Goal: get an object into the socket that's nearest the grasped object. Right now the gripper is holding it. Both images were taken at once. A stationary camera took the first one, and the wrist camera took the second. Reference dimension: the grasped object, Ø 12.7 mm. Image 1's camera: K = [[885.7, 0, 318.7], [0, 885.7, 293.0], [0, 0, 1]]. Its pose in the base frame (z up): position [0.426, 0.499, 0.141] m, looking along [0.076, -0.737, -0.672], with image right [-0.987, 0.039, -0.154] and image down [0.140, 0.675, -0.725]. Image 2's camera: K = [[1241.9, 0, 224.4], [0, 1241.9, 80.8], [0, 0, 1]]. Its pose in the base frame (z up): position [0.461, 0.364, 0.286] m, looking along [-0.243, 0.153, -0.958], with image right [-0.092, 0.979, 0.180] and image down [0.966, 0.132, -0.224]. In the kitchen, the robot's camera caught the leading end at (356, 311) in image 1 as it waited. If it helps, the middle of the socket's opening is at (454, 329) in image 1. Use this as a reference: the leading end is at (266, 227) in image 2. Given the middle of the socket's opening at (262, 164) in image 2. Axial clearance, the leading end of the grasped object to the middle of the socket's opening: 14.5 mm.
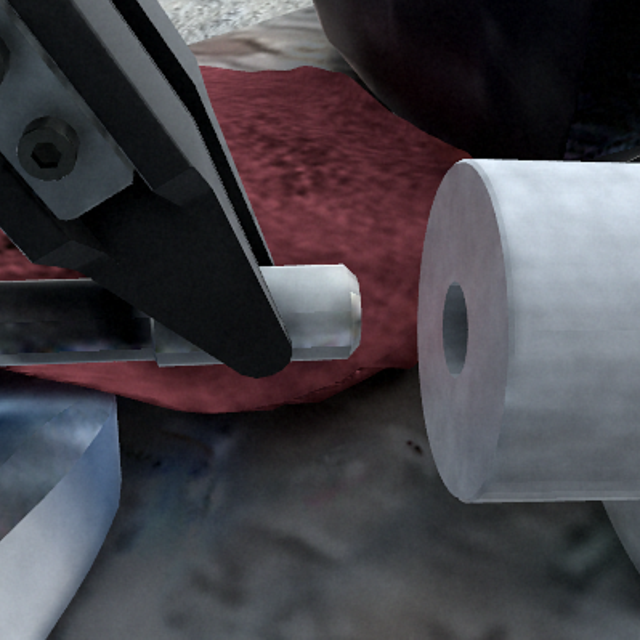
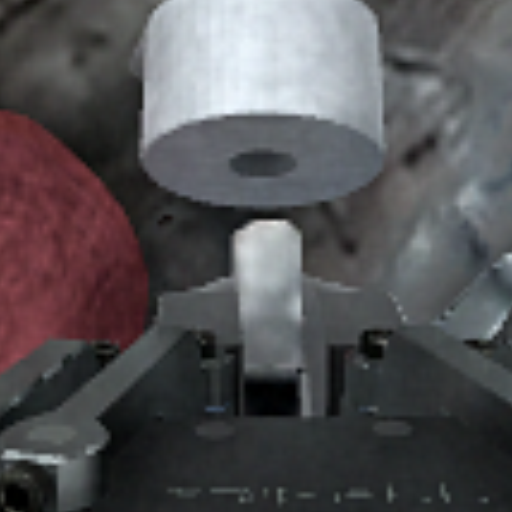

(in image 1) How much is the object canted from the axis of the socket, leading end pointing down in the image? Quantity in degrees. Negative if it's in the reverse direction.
-2

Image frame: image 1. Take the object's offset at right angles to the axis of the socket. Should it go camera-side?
No.

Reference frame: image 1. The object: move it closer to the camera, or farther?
Farther

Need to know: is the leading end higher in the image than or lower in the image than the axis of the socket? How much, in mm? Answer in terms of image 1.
2.5 mm higher

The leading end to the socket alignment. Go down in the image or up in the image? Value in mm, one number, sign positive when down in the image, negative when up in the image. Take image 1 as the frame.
+2.5
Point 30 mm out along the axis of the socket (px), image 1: (241, 328)
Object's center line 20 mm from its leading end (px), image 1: (209, 316)
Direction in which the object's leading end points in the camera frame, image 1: [0.99, -0.03, 0.10]
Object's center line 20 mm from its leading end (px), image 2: (268, 333)
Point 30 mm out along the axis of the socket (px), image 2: (263, 313)
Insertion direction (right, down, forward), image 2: [0.01, -0.89, 0.46]
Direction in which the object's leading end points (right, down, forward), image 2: [-0.01, -0.91, 0.42]
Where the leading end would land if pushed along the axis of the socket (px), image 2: (266, 157)
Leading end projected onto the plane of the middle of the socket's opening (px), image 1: (458, 311)
